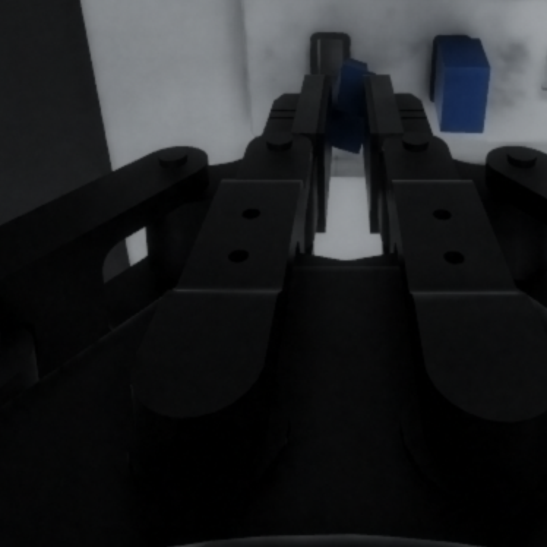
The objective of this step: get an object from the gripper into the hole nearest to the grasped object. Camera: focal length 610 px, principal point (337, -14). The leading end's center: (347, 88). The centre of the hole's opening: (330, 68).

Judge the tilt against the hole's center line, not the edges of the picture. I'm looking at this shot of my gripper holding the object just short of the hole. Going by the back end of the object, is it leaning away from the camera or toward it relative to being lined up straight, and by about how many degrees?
Toward the camera, 10°
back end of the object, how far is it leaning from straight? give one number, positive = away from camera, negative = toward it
-10°
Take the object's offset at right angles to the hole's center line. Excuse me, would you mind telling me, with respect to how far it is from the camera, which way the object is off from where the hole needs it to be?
Too far from the camera
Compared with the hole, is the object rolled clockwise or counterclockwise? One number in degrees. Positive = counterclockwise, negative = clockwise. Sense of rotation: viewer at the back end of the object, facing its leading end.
-17
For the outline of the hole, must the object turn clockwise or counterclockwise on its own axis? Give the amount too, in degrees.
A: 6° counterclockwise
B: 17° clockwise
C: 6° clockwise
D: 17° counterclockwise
D
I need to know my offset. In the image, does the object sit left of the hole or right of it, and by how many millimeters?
Right of it, 5.2 mm
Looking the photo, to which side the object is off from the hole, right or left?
Right
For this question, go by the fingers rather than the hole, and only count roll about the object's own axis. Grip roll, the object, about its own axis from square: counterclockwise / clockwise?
clockwise
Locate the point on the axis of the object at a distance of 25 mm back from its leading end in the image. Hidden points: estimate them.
(347, 128)
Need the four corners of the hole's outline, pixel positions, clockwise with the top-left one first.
(317, 38), (343, 39), (343, 96), (318, 95)
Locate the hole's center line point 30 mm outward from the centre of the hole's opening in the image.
(324, 131)
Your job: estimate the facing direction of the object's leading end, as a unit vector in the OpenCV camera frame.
[0.01, -0.23, 0.97]
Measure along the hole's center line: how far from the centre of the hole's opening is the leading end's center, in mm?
7.4 mm
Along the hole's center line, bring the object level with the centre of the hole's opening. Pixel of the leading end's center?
(347, 74)
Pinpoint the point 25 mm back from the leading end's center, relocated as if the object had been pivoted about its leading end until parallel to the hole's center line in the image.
(344, 144)
